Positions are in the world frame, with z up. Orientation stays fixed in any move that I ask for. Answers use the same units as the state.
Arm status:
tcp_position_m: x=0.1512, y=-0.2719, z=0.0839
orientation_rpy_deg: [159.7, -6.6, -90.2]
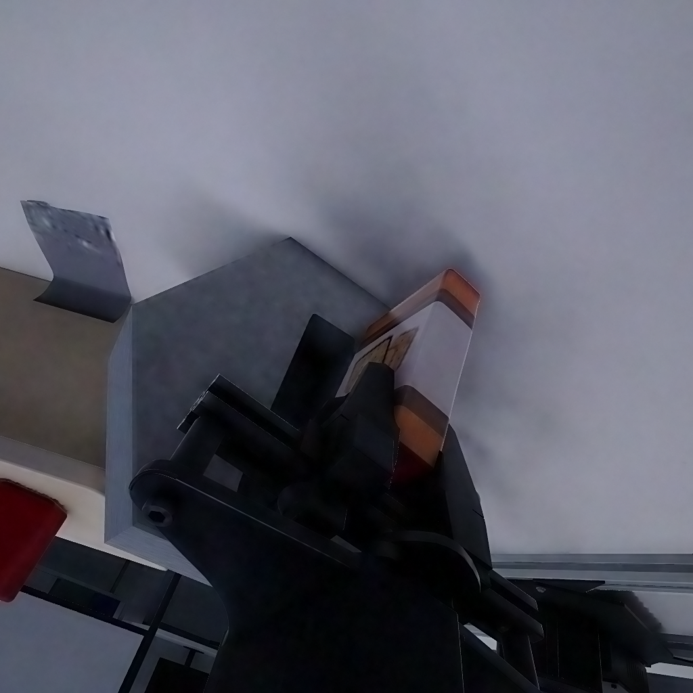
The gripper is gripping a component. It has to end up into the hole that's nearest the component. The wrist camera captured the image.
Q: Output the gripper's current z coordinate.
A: 0.0839 m

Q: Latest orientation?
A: [159.7, -6.6, -90.2]
